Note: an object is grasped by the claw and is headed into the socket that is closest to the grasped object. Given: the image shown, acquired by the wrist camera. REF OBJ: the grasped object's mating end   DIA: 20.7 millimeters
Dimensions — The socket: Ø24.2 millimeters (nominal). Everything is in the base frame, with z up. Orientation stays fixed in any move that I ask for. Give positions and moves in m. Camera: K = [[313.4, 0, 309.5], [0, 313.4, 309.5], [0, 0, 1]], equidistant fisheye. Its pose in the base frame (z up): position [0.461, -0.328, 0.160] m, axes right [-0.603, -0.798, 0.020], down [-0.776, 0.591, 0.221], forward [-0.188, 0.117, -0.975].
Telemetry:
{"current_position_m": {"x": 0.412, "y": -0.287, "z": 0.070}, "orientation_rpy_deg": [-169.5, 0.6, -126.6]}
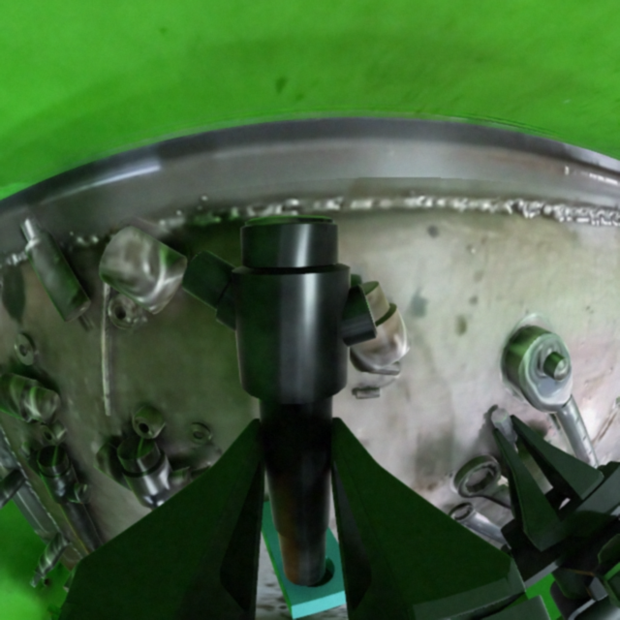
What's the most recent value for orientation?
[-169.5, 0.6, -126.6]
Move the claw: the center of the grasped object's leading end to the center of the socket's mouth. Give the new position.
{"x": 0.403, "y": -0.285, "z": 0.064}
